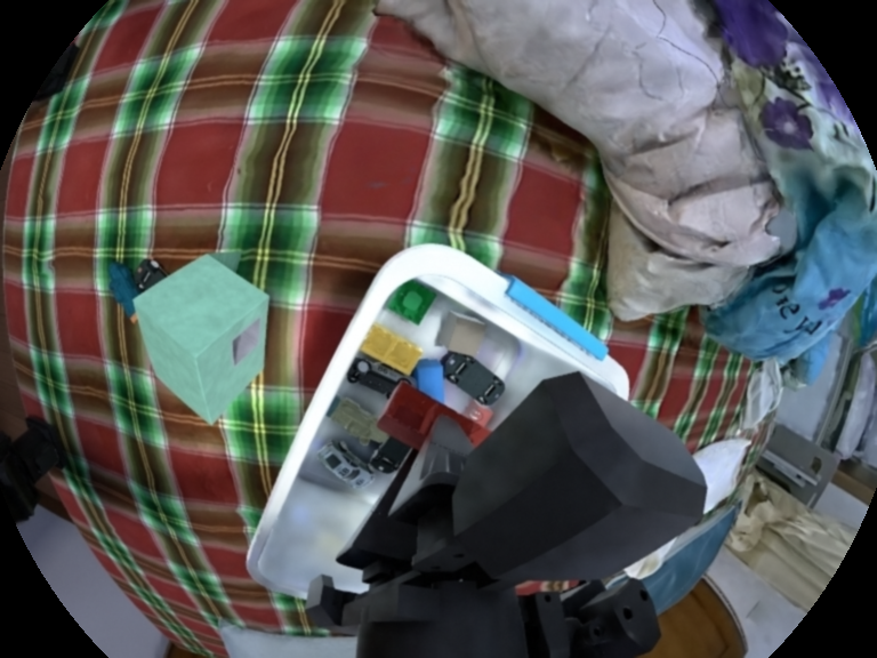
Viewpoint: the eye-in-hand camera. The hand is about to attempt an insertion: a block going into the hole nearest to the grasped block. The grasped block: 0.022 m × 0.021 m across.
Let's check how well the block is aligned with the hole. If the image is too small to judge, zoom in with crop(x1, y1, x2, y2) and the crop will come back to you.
crop(130, 200, 470, 540)
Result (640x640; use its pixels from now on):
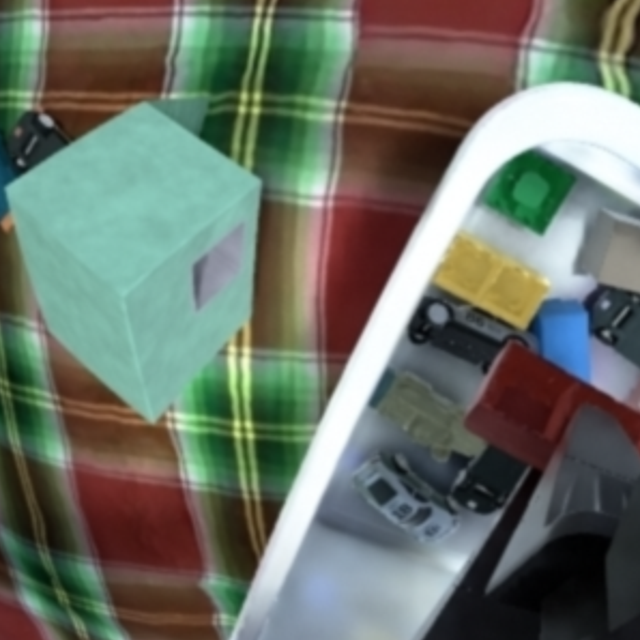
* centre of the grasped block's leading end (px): (483, 383)
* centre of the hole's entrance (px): (218, 267)
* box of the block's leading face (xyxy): [456, 337, 511, 426]
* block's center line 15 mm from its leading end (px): (530, 410)
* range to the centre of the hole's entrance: 19.0 cm
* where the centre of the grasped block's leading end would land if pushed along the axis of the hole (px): (237, 229)

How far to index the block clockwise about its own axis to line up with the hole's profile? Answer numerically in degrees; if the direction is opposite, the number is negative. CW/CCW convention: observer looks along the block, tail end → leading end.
10

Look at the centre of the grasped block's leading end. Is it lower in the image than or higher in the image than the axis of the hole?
higher

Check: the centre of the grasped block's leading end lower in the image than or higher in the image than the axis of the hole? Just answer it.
higher

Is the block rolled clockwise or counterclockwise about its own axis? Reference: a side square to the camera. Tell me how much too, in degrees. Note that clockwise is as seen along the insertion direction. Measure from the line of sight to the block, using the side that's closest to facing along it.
27° clockwise

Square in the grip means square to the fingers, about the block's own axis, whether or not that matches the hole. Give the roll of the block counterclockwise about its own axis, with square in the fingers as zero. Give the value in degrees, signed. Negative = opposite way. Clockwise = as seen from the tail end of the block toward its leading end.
23

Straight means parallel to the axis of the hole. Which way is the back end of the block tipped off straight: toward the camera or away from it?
The back end is tipped away from the camera.

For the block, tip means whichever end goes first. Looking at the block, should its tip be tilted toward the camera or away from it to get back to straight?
away
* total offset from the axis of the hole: 12.9 mm
